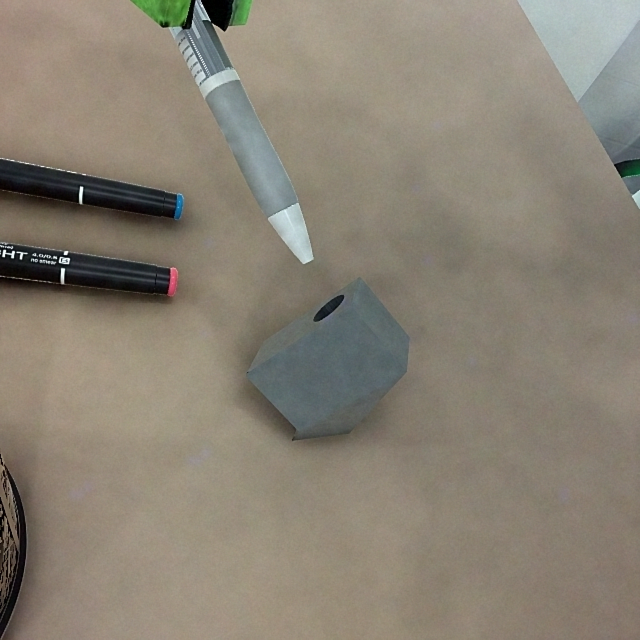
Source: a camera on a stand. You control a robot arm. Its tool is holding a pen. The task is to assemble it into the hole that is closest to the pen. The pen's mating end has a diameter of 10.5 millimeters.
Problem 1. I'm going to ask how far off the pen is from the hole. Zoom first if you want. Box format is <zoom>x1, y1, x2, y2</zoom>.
<zoom>160, 80, 440, 360</zoom>
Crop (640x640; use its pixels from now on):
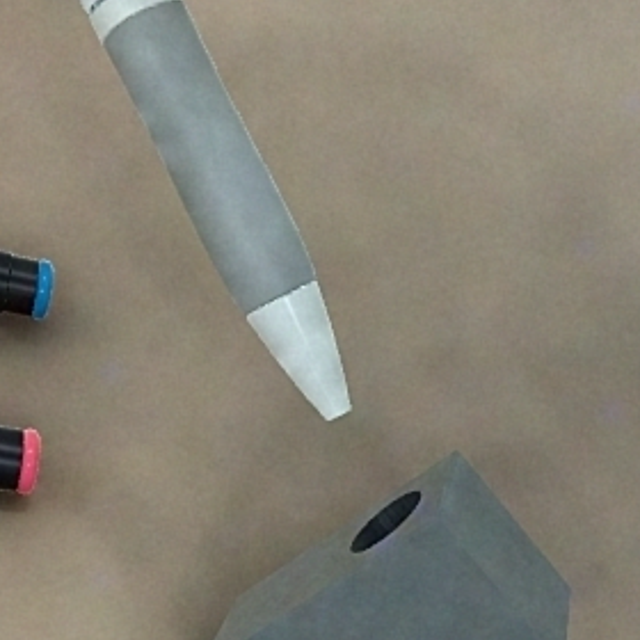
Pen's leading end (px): x=339, y=415
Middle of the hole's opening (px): x=385, y=521
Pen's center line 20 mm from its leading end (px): x=264, y=265
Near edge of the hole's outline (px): x=393, y=531
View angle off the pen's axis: 86.6 degrees
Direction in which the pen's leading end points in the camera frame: [0.45, 0.88, 0.16]
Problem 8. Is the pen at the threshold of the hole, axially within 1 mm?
No
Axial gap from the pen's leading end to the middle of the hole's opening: 14 mm
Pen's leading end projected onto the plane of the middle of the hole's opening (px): x=408, y=497
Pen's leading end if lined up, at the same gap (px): x=315, y=439
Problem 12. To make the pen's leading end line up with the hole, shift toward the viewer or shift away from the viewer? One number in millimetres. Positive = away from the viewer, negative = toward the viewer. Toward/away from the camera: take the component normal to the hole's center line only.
-1
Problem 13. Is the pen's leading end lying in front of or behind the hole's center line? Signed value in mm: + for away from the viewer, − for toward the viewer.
1
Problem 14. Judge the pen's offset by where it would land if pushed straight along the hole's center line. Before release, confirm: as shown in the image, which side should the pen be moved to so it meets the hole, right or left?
Left
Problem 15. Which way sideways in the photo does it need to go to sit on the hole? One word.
left
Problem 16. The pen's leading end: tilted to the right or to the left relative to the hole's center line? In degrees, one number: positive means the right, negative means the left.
-13.6
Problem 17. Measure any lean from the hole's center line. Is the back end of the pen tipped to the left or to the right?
right
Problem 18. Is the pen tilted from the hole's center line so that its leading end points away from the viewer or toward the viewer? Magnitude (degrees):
6.5 degrees toward
